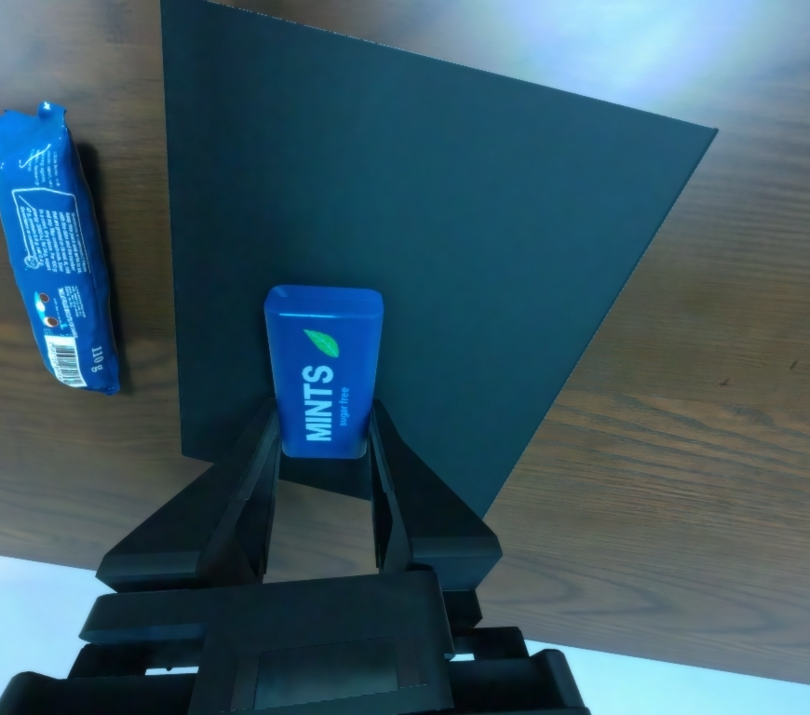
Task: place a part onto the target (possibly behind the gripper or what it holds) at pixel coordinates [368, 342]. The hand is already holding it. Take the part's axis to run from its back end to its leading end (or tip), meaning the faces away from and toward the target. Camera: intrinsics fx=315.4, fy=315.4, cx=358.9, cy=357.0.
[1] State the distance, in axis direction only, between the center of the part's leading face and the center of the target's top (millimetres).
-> 10.3
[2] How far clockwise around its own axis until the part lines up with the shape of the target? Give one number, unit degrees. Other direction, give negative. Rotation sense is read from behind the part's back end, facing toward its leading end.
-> +8
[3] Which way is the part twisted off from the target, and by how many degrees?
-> Counterclockwise, 8°
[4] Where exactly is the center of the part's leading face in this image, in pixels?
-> (327, 365)
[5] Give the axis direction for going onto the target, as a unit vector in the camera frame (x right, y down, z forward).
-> [0.10, -0.43, 0.90]
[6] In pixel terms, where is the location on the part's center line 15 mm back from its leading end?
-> (324, 389)
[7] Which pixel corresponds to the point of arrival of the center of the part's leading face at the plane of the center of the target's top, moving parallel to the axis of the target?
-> (331, 356)
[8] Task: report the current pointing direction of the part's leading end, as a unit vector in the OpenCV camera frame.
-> [-0.02, -0.61, 0.79]
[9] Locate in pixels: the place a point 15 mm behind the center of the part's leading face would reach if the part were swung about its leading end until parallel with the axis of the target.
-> (319, 383)
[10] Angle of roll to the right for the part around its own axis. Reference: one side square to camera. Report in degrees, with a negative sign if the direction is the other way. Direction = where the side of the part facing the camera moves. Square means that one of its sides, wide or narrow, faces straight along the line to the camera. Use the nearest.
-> -4
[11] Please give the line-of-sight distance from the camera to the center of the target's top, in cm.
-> 14.5 cm
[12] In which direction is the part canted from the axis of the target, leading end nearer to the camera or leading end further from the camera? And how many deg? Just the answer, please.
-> 9 degrees nearer
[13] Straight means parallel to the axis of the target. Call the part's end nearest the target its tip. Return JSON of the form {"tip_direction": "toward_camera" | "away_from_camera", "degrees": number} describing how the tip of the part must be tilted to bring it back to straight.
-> {"tip_direction": "away_from_camera", "degrees": 9}
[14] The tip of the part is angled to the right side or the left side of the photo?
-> It is angled to the left side.
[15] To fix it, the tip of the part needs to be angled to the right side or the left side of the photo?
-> It needs to be angled to the right side.
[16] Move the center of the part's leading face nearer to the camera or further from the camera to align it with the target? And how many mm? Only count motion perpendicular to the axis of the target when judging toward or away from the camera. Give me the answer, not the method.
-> 12.4 mm nearer
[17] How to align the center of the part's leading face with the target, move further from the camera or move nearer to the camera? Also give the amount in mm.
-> 12.4 mm nearer
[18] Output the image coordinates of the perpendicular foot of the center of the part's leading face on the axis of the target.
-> (366, 351)
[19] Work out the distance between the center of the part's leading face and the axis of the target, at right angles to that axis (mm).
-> 19.1
